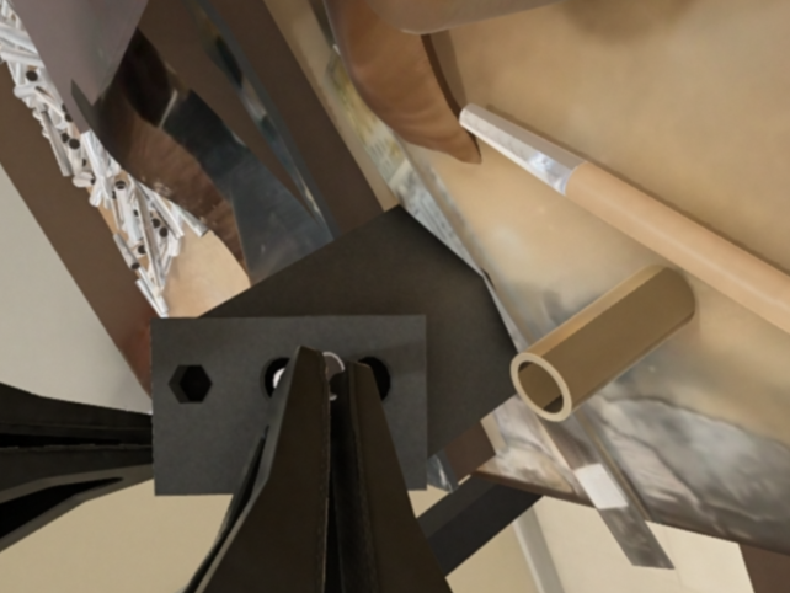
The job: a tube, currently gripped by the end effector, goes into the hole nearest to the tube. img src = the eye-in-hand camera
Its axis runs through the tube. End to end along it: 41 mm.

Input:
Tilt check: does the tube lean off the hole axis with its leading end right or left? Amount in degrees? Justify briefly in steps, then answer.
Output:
Leading end at [283, 383]
30 mm back along its center line: [314, 378]
If it were straight, that would be at [273, 384]
The difference has a component of 40.3 px right
At about 5.19 px/mm, that's 40.3 / 5.19 = 7.8 mm
Its tail end leans asin(7.8 / 30) = 15° that way, so its leading end points left
=> left, 15°
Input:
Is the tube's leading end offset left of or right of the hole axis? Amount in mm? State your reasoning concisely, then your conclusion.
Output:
Leading end at [283, 383], hole at [282, 382]
Gap along the axis ≈ 1.4 mm
Pushed straight in, it lands at [283, 383]
Its miss has a component of 1.6 px right
Scale that way ≈ 4.25 px/mm
Offset = 1.6 / 4.25 = 0.4 mm
=> right, 0.4 mm
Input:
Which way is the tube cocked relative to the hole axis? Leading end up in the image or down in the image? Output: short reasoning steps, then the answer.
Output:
Leading end at [283, 383]
30 mm back along its center line: [314, 378]
If it were straight, that would be at [273, 384]
The difference has a component of 6.4 px up in the image
At about 5.17 px/mm, that's 6.4 / 5.17 = 1.2 mm
Its tail end leans asin(1.2 / 30) = 2° that way, so its leading end points down in the image
=> down
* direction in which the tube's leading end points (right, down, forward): [-0.30, 0.00, 0.95]
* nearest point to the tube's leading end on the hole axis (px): [281, 382]
